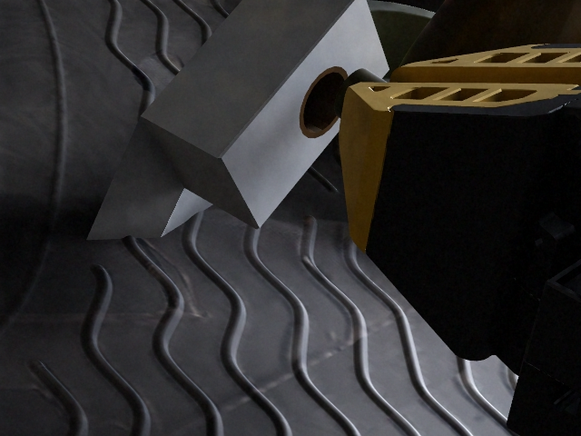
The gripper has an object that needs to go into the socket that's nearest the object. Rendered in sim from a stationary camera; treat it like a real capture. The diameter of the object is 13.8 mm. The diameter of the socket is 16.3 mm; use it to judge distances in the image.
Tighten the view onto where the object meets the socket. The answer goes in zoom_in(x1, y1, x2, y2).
zoom_in(210, 20, 400, 210)
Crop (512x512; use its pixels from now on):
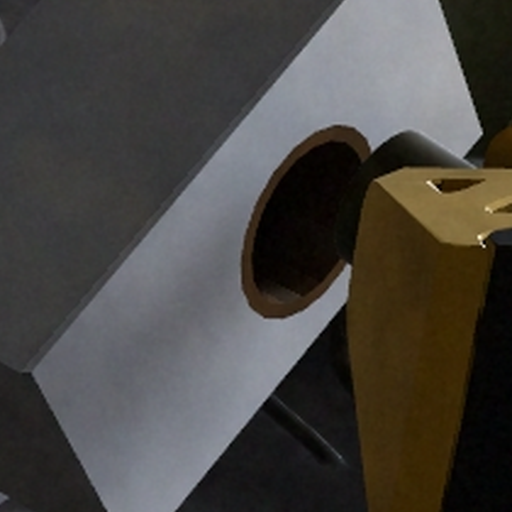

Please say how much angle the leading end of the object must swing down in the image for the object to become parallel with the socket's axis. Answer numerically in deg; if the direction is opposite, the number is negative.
4

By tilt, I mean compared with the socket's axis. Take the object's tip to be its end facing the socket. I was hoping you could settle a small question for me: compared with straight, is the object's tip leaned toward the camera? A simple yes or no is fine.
Yes
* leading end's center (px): [380, 195]
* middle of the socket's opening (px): [308, 223]
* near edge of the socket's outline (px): [266, 202]
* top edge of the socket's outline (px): [347, 143]
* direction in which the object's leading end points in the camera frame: [-0.74, -0.49, 0.45]
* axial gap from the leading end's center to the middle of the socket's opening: 5.4 mm
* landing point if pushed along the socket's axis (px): [335, 174]
